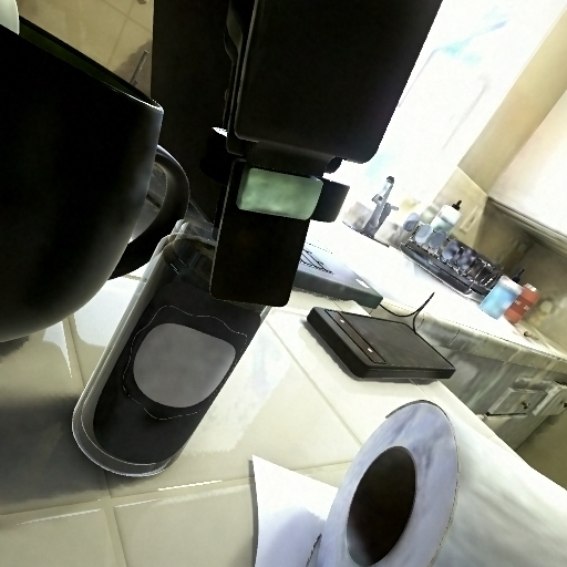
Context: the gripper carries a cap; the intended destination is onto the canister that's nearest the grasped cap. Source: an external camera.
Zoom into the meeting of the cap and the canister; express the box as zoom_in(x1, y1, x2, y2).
zoom_in(90, 40, 390, 340)
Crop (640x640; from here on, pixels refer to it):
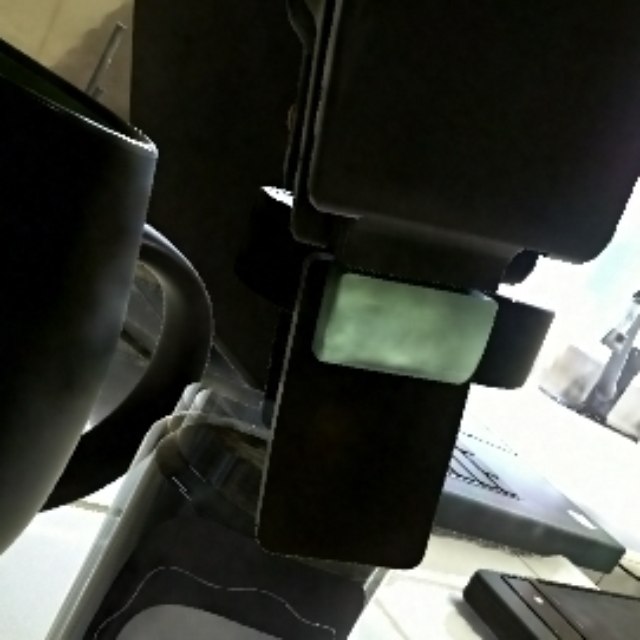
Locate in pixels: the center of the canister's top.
(286, 479)
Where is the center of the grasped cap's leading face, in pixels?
(383, 325)
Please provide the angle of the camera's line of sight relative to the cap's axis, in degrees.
81 degrees
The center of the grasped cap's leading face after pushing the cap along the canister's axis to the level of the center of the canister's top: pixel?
(291, 485)
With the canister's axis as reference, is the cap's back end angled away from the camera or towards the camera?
towards
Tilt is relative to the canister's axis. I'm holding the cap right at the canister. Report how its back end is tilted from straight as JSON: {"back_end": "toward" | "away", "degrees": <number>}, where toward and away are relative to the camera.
{"back_end": "toward", "degrees": 2}
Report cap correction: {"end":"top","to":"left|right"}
{"end":"top","to":"right"}
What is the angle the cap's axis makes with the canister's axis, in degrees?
9 degrees
